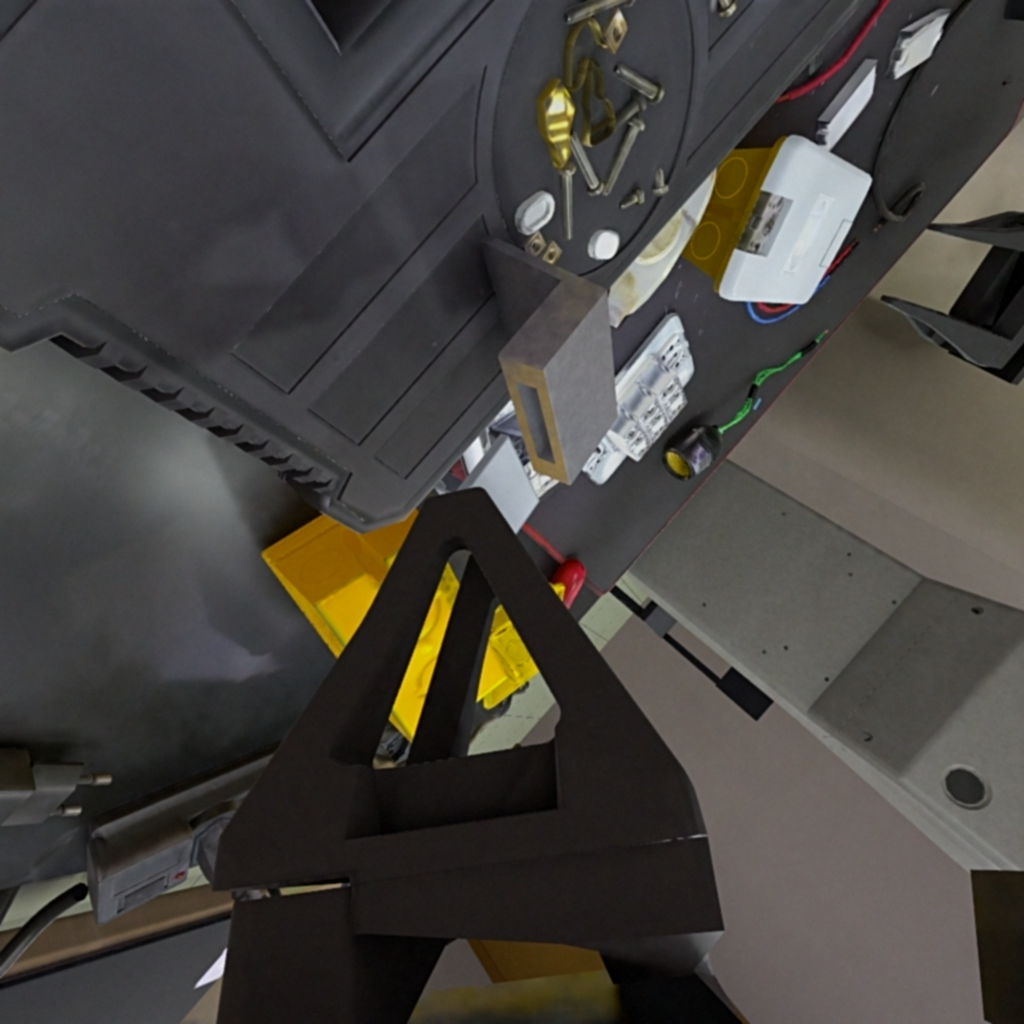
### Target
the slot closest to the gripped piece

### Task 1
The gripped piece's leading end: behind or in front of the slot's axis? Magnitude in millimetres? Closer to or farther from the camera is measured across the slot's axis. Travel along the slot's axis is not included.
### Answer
In front, 2.4 mm
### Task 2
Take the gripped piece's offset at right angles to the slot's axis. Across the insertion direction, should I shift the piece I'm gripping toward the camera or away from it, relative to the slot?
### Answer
I should shift it away from the camera.
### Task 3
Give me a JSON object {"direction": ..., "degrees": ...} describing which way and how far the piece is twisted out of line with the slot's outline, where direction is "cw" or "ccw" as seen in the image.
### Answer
{"direction": "ccw", "degrees": 7}
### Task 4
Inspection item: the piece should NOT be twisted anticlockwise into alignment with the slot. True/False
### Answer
True
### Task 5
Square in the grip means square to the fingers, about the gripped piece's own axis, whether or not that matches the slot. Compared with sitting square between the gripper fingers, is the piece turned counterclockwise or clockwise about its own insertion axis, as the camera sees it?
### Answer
Counterclockwise
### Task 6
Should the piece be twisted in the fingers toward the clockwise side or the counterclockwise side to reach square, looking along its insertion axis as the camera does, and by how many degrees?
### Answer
the clockwise side, 8 degrees
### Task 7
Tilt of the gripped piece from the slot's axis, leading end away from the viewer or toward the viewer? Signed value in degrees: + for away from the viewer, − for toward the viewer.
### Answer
0
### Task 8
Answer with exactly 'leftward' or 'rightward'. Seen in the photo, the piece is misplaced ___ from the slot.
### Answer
rightward
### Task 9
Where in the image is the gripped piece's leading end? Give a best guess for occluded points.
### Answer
(521,469)
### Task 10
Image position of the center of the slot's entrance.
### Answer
(537,426)
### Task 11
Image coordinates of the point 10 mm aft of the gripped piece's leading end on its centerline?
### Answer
(501,497)
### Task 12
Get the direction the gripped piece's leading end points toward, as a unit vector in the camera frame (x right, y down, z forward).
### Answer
[0.55, -0.76, 0.35]
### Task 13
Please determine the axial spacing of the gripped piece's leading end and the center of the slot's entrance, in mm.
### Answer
14.7 mm
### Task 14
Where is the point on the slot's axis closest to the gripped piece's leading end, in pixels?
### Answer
(508,463)
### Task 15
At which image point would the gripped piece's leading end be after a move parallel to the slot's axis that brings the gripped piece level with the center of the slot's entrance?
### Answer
(550,431)
